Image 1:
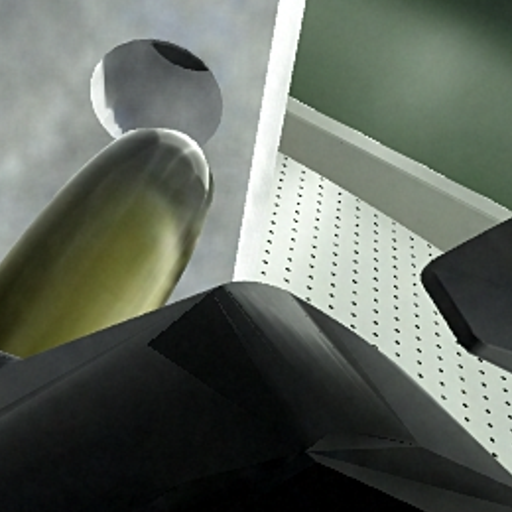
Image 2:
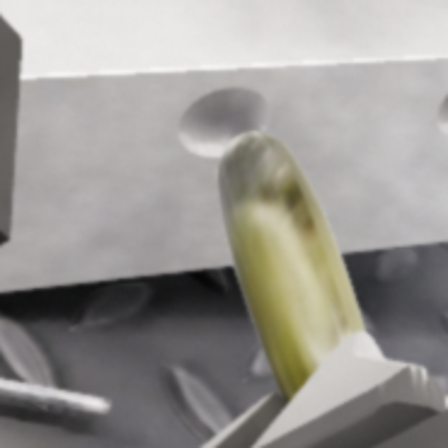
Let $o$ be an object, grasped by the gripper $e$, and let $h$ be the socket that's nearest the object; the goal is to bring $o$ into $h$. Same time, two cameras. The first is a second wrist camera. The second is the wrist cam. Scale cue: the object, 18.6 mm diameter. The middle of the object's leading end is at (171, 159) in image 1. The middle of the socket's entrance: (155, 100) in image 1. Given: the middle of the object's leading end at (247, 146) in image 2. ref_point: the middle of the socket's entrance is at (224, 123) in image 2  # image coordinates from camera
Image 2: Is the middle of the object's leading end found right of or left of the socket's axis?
Right

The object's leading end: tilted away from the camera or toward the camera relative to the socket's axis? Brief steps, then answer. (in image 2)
If it were straight, the object would be seen about 49° from end-on
It's seen about 58° from end-on
Its rear end leans 58 - 49 = 9° away from the camera, so its leading end points toward the camera
Answer: Toward

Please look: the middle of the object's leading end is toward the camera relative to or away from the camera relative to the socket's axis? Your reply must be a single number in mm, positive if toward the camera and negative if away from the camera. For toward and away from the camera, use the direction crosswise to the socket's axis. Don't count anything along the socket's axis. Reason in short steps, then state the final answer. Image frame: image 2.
Image 2: leading end at (247, 146), socket at (224, 123)
Image 1: leading end at (171, 159), socket at (155, 100)
Let g be the gap along the axis, d the offset away from image 2's camera, and s the offset to the right in image 2
s ≈ 2.8 mm
In image 2 it looks 5.7 mm out along the axis: 0.74 g + 0.68 d - 0.01 s = 5.7
In image 1 it looks 5.7 mm across the axis (right is positive): -0.74 d + 0.67 s = 5.7
Solving: g = 12.5 mm, d = -5.2 mm
Answer: 5.2
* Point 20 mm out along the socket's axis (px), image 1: (113, 178)
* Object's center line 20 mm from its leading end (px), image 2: (278, 235)
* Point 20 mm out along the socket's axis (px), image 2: (249, 196)
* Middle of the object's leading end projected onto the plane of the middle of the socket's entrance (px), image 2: (232, 102)
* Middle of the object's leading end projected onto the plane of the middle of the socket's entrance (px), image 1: (194, 111)

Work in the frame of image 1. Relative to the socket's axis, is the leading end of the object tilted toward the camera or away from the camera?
Toward
